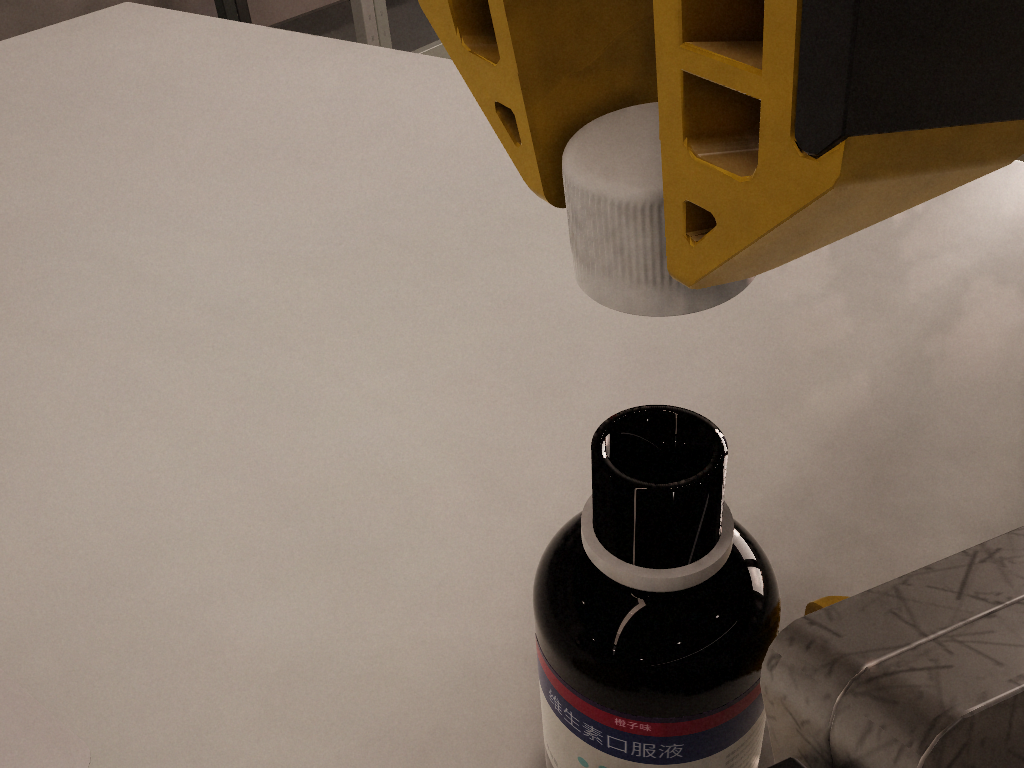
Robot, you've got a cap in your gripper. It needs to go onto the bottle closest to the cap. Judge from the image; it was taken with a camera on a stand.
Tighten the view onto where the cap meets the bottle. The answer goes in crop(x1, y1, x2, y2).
crop(400, 0, 1010, 610)
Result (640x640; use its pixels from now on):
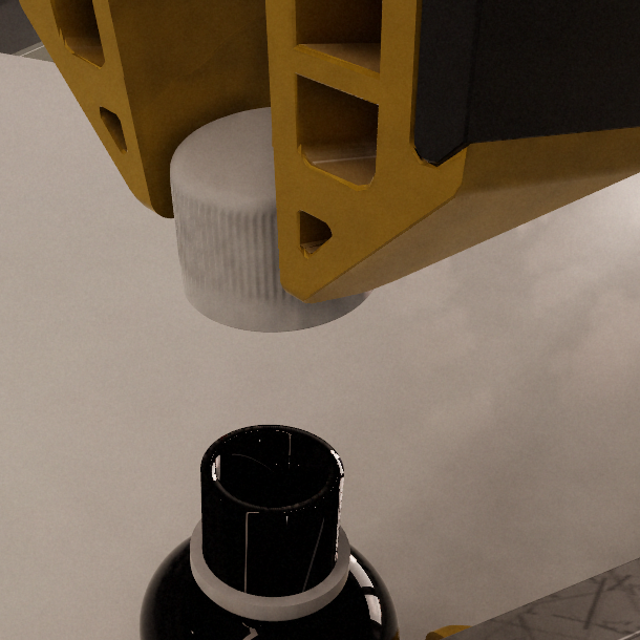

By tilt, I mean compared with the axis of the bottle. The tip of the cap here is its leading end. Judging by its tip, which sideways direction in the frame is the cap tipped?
Right

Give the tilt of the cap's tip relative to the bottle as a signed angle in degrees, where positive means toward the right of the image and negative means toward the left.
+4°

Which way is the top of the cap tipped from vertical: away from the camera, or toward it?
toward

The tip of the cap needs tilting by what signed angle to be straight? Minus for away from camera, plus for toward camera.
+4°

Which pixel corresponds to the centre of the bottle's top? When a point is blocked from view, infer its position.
[271, 468]

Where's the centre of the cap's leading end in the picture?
[278, 274]

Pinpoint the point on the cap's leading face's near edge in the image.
[277, 333]

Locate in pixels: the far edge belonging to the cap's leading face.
[279, 224]

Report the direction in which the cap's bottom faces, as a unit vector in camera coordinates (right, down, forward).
[0.14, 0.76, 0.64]

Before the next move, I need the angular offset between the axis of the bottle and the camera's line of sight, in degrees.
50°

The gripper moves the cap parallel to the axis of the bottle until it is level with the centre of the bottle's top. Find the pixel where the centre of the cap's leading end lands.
[272, 469]

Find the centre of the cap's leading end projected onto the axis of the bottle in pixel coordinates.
[277, 273]

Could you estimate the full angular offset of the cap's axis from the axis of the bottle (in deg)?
6°
